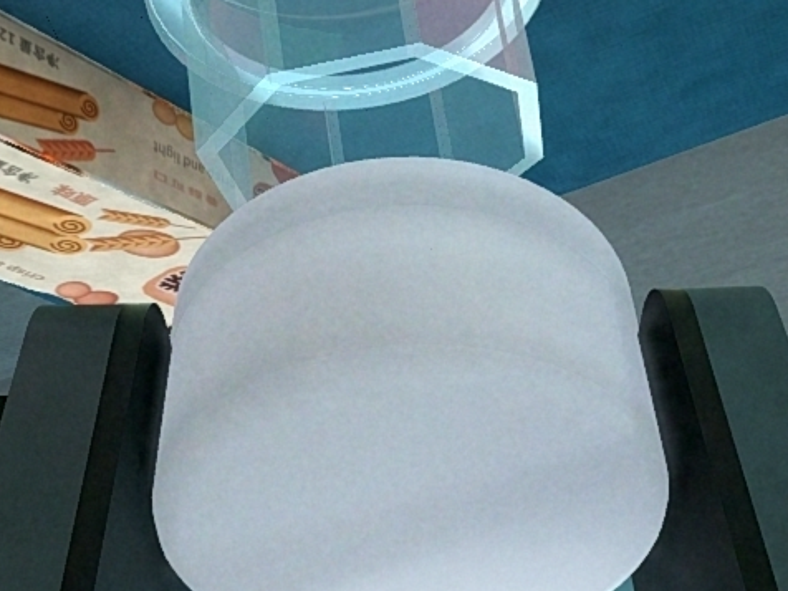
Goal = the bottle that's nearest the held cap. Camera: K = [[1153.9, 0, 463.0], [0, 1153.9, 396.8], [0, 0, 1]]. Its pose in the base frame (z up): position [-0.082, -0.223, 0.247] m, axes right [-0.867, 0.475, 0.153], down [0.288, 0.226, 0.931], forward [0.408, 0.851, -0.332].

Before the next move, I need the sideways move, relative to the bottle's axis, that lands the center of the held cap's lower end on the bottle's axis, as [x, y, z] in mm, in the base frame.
[0.0, 0.0, 0.0]
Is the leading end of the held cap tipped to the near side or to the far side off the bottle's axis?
Far side
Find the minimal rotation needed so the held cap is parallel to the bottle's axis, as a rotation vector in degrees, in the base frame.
[-20, 6, 0]
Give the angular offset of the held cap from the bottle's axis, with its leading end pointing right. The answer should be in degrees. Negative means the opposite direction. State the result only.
4
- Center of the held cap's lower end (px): [406, 338]
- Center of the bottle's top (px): [378, 156]
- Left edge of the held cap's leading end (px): [181, 358]
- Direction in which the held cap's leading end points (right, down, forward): [-0.07, -0.76, 0.65]
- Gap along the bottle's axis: 14.9 mm
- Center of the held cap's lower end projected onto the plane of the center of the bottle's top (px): [379, 156]
